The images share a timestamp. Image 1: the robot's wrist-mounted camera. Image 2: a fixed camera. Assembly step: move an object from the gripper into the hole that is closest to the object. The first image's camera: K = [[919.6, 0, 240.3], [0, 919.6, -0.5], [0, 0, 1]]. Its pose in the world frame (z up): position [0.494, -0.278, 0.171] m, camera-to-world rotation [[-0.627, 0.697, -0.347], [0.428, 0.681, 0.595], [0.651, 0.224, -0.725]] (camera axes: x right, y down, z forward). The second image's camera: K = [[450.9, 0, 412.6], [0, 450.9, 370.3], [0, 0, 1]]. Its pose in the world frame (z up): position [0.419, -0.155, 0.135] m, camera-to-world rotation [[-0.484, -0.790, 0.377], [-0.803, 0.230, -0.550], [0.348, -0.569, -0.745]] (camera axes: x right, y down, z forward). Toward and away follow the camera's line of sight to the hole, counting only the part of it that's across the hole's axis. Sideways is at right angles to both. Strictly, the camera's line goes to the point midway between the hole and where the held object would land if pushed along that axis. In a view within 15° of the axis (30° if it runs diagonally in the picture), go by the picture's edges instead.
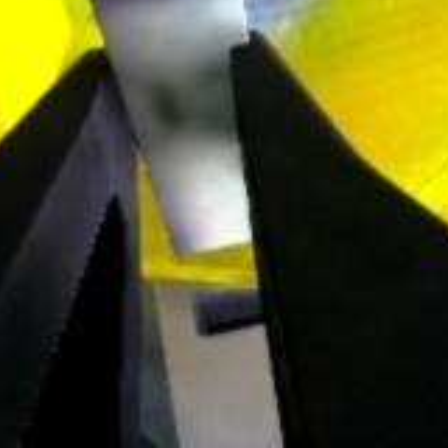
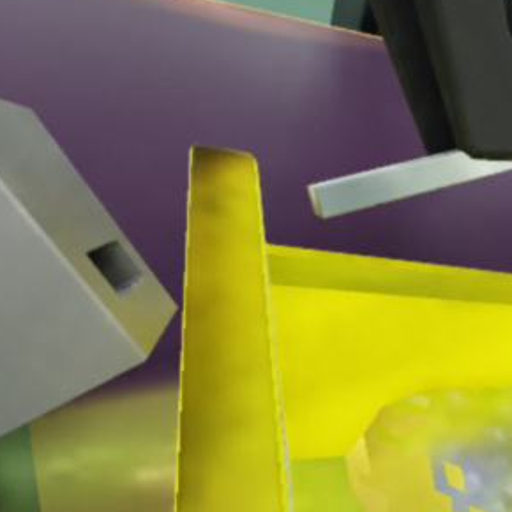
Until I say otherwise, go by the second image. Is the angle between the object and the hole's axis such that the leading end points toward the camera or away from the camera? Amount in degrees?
Toward, 1 deg
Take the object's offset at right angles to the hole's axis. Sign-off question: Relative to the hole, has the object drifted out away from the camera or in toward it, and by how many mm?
Out away from the camera, 1.1 mm
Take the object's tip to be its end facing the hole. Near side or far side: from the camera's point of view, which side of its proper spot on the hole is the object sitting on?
Far side
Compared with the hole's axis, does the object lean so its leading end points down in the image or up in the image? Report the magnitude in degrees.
Up, 12 deg
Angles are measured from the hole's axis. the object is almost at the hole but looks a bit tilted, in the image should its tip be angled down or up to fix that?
its tip should be angled down.
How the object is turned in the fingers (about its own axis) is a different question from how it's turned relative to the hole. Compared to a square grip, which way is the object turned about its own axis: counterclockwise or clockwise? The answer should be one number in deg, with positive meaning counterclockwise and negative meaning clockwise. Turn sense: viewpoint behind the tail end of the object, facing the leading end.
6
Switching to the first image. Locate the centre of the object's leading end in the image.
(220, 230)
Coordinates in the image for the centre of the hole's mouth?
(242, 304)
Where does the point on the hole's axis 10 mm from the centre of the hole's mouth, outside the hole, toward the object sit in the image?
(239, 292)
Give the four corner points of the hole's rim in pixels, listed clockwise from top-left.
(189, 292), (285, 271), (295, 316), (197, 338)
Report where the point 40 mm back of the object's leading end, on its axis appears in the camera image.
(179, 42)
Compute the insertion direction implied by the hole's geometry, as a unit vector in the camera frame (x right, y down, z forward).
[0.04, 0.47, 0.88]
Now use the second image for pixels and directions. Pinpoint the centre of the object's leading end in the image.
(314, 201)
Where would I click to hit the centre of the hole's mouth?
(118, 266)
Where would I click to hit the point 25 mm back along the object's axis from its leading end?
(456, 165)
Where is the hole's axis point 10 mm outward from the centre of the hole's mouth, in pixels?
(180, 236)
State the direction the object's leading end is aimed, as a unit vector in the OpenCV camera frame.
[-0.93, 0.32, -0.19]
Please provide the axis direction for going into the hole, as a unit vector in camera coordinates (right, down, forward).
[-0.87, 0.49, -0.10]
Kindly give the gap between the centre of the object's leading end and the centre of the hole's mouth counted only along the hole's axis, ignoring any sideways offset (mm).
30.5 mm
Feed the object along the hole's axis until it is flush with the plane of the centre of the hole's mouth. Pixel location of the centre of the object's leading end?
(138, 289)
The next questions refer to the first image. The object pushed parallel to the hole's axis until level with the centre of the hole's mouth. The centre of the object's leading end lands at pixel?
(231, 279)
